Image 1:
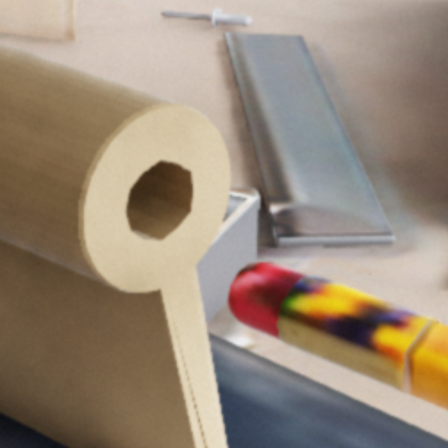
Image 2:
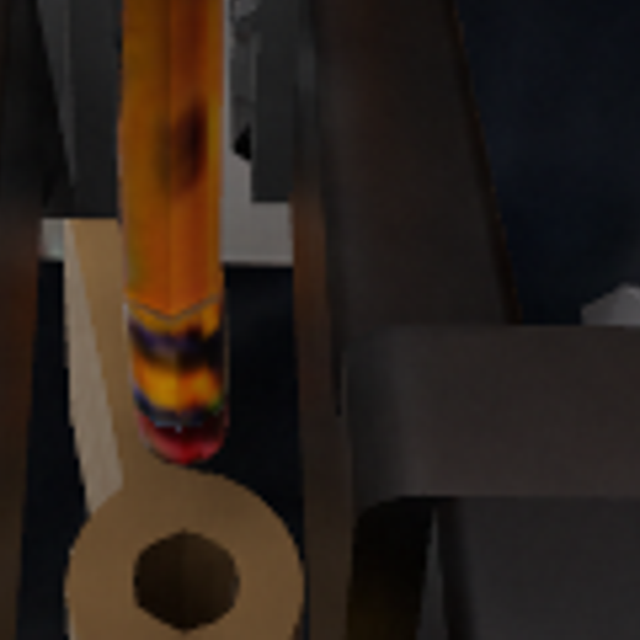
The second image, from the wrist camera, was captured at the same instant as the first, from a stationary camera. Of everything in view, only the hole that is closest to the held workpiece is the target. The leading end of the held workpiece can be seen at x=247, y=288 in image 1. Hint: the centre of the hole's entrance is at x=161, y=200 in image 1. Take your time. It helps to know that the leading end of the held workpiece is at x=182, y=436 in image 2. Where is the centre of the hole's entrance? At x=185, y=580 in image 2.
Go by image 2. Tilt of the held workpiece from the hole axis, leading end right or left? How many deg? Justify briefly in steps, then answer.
Leading end at x=182, y=436
30 mm back along its center line: x=176, y=222
If it were straight, that would be at x=184, y=224
The difference has a component of 8.9 px left
At about 12.77 px/mm, that's 8.9 / 12.77 = 0.7 mm
Its back end leans asin(0.7 / 30) = 1° that way, so its leading end points right
Answer: right, 1°
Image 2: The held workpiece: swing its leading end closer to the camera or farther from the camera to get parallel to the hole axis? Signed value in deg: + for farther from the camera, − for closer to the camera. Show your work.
If it were straight, the held workpiece would be seen about 31° from end-on
It's seen about 31° from end-on
Its back end leans 31 - 31 = 0°
Answer: 0
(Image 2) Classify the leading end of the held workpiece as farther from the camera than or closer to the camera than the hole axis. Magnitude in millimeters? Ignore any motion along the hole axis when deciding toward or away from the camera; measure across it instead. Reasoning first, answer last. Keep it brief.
Image 2: leading end at x=182, y=436, hole at x=185, y=580
Image 1: leading end at x=247, y=288, hole at x=161, y=200
Let g be the gap along the axis, d the offset away from image 2's camera, and s the offset to the right in image 2
s ≈ -0.5 mm
In image 2 it looks 11.3 mm out along the axis: 0.46 g + 0.89 d = 11.3
In image 1 it looks 11.3 mm out along the axis: 0.73 g + 0.33 d - 0.6 s = 11.3
Solving: g = 12.2 mm, d = 6.4 mm
Answer: farther, 6.4 mm
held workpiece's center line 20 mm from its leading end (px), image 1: x=400, y=350
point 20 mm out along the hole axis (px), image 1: x=303, y=256
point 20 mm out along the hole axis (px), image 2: x=187, y=455
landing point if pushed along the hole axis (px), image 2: x=181, y=511
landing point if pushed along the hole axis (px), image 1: x=164, y=254
